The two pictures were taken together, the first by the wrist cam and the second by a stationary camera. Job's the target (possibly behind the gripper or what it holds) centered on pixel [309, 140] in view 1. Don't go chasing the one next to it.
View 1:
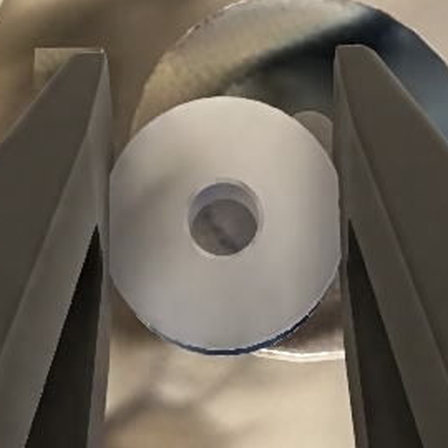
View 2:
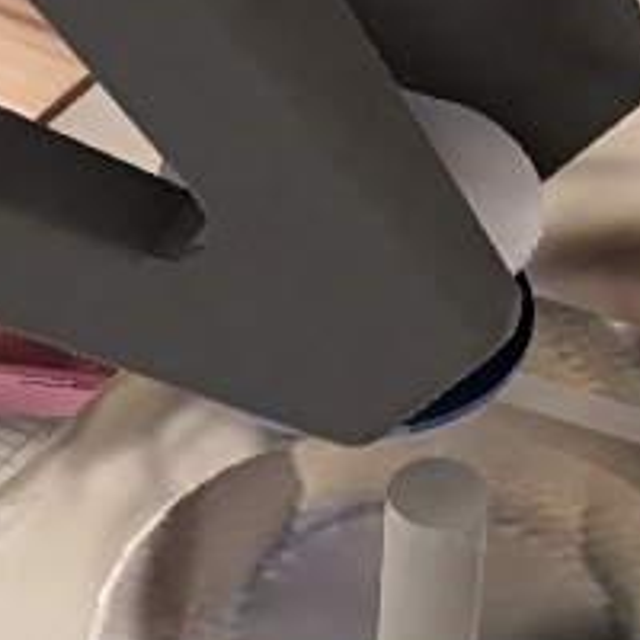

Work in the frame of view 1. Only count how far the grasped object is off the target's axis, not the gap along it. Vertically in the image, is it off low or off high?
Low

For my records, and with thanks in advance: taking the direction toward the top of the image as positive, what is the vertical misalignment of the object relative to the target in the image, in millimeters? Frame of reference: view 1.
-9.1 mm

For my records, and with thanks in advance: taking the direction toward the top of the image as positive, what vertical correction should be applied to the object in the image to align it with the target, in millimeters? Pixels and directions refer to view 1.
+9.1 mm

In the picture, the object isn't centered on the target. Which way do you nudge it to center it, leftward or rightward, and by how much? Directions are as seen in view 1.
Rightward, 7.9 mm

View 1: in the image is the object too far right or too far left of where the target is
too far left
